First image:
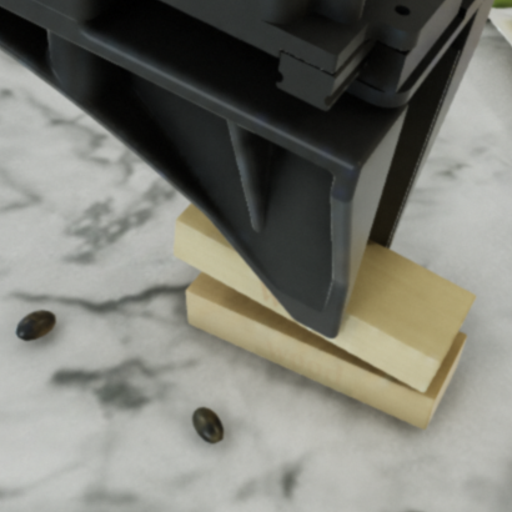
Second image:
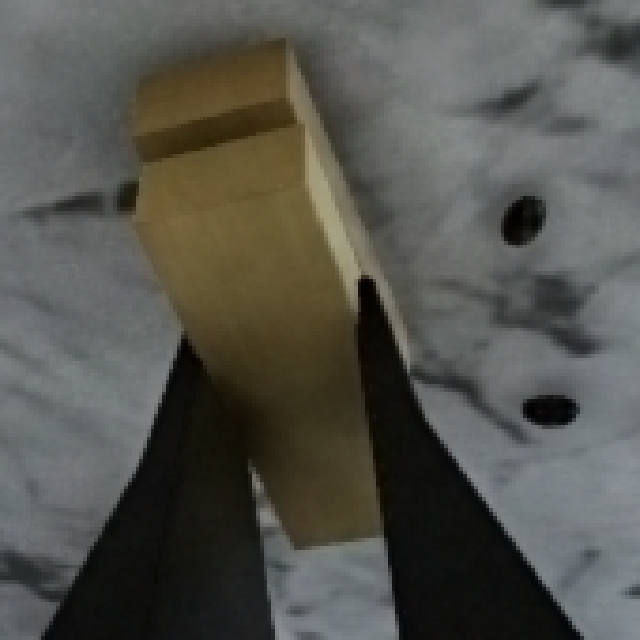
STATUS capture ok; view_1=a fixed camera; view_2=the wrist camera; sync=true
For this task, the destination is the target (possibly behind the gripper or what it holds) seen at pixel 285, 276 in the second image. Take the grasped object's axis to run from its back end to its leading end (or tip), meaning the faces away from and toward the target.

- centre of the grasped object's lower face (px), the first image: (318, 291)
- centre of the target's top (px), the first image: (326, 312)
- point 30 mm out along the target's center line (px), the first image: (335, 233)
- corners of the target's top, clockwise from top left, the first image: (231, 233), (469, 333), (434, 402), (182, 290)
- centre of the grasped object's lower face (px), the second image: (298, 323)
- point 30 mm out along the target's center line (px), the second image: (289, 434)
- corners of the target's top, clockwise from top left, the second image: (125, 137), (290, 93), (415, 389), (282, 413)
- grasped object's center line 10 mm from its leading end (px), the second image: (298, 368)
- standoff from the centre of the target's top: 8.2 mm
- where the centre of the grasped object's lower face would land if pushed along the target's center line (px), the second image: (297, 284)
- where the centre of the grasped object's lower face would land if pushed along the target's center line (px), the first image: (316, 311)
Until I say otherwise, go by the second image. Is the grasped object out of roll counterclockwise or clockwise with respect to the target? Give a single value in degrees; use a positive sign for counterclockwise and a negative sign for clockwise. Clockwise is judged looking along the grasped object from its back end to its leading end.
0
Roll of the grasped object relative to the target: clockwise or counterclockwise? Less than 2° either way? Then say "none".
none
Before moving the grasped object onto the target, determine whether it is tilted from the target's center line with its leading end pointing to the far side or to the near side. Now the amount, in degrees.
far side, 8°
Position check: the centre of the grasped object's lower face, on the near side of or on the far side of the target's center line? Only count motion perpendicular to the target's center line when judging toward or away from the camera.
far side
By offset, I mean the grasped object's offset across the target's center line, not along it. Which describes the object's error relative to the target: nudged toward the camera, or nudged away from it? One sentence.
It's nudged away from the camera.
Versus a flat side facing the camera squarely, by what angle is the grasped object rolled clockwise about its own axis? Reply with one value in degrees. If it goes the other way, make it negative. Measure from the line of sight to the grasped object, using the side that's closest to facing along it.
-17
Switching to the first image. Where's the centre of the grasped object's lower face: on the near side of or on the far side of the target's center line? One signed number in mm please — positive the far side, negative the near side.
-0.2
